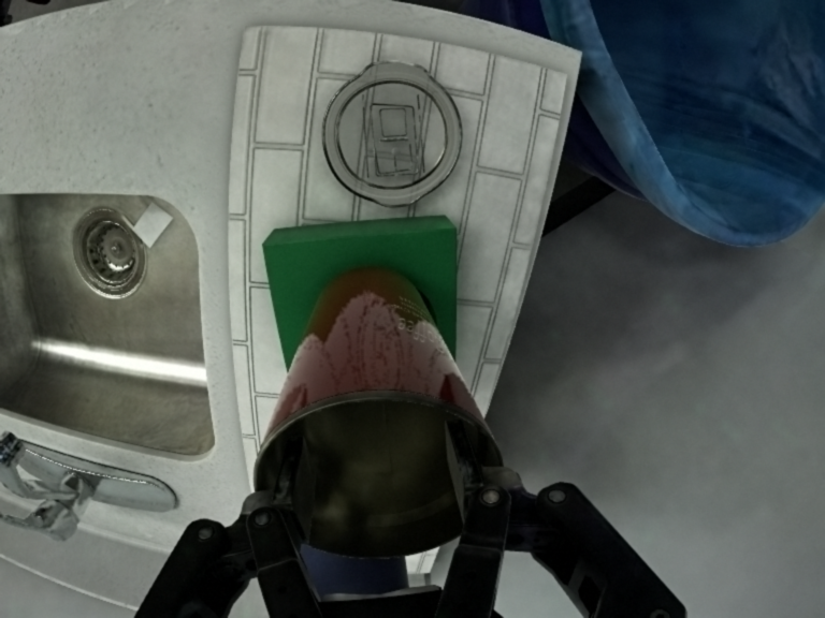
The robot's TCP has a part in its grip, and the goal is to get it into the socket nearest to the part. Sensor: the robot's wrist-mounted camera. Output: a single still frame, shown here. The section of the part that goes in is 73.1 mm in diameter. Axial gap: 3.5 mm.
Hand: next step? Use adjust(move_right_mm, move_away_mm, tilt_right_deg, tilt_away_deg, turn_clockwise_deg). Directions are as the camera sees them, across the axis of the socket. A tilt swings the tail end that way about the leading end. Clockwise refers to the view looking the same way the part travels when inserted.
adjust(6.3, 11.9, 0, 1, 0)

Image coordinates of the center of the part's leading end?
(369, 317)

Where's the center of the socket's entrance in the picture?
(380, 330)

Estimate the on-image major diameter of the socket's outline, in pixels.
113 px

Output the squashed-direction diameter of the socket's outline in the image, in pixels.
99 px

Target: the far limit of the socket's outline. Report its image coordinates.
(384, 377)

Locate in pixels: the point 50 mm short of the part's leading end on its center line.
(371, 358)

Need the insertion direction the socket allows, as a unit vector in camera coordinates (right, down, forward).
[-0.12, -0.43, 0.90]

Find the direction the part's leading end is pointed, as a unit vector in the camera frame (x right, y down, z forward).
[-0.11, -0.41, 0.90]

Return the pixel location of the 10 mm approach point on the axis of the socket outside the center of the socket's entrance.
(381, 338)

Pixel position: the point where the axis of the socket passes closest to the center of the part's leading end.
(381, 333)

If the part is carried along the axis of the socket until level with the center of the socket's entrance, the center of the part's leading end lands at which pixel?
(369, 314)

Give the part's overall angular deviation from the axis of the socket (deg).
1°
